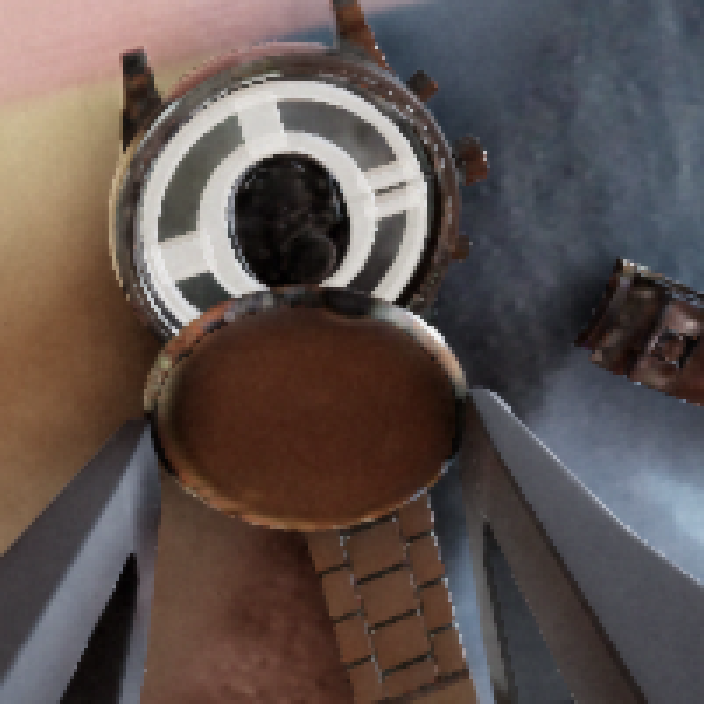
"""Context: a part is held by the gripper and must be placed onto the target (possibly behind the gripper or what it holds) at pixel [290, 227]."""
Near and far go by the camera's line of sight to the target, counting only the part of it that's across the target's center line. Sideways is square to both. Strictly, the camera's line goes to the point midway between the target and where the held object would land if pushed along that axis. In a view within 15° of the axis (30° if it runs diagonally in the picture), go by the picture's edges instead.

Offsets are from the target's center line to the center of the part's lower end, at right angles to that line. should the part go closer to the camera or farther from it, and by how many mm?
closer to the camera, 19.9 mm
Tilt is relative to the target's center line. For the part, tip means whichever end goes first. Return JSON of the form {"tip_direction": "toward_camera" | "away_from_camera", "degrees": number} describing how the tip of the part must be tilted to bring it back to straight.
{"tip_direction": "away_from_camera", "degrees": 7}
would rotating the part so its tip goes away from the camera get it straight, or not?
yes
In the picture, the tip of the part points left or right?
right
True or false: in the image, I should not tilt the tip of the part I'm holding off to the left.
False
